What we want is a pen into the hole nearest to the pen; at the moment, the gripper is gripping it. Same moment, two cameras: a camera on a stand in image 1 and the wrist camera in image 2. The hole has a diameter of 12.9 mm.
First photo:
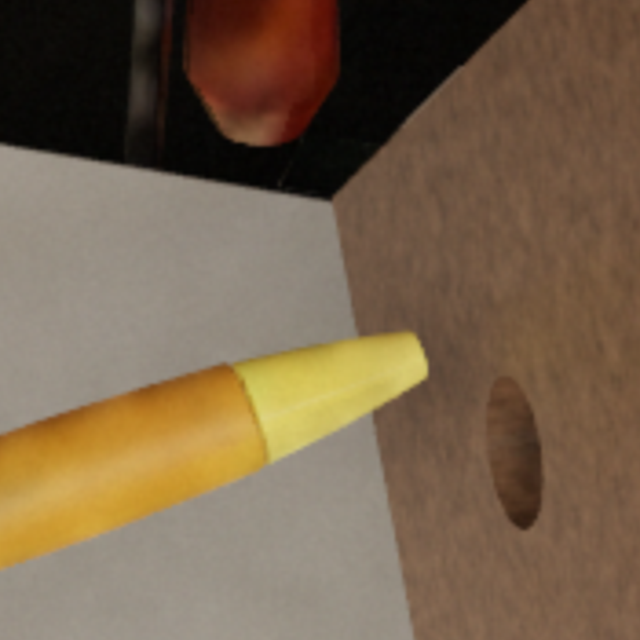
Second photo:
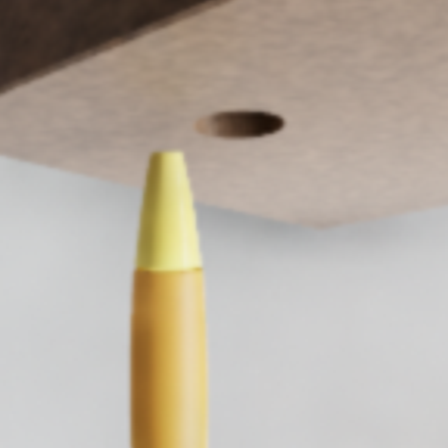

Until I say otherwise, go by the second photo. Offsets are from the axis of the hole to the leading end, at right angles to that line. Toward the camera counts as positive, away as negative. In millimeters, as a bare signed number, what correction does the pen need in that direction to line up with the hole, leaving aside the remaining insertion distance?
-4.6
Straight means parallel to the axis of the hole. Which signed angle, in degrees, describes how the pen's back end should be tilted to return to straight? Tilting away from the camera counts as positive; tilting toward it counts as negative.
-14°
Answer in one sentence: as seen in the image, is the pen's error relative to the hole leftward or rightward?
Its error is leftward.
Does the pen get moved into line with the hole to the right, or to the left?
right
